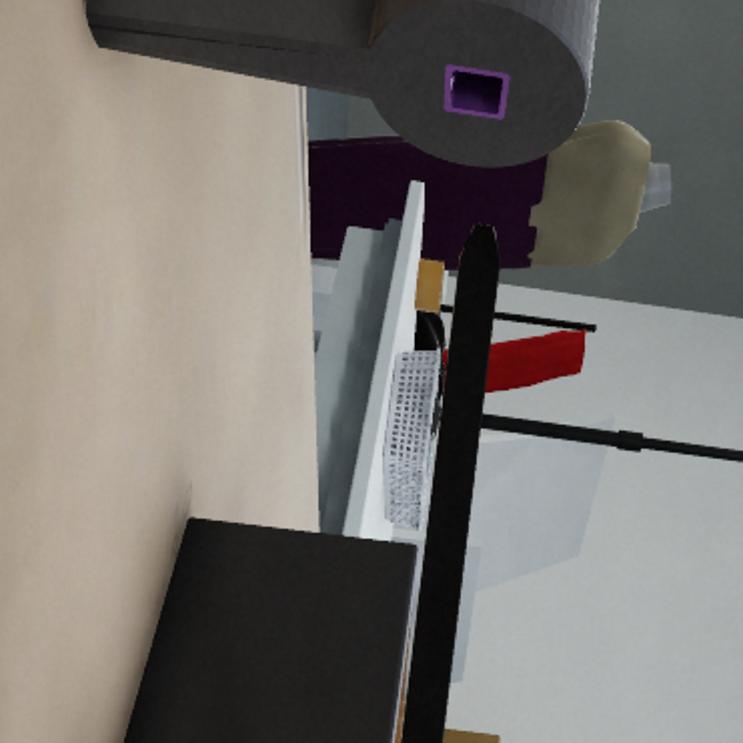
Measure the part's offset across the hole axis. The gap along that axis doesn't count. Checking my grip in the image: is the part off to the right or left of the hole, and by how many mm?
Right, 3.6 mm

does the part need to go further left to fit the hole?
yes

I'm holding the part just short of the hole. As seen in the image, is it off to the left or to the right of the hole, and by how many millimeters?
To the right, 3.6 mm

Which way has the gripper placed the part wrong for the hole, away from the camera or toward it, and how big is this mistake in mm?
Toward the camera, 1.7 mm.

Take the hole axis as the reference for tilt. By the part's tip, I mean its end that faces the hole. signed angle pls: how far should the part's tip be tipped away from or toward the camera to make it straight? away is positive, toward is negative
+4°

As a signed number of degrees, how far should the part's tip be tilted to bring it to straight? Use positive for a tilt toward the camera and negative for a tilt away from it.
-4°

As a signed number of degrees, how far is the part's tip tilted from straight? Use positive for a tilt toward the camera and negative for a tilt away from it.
+4°
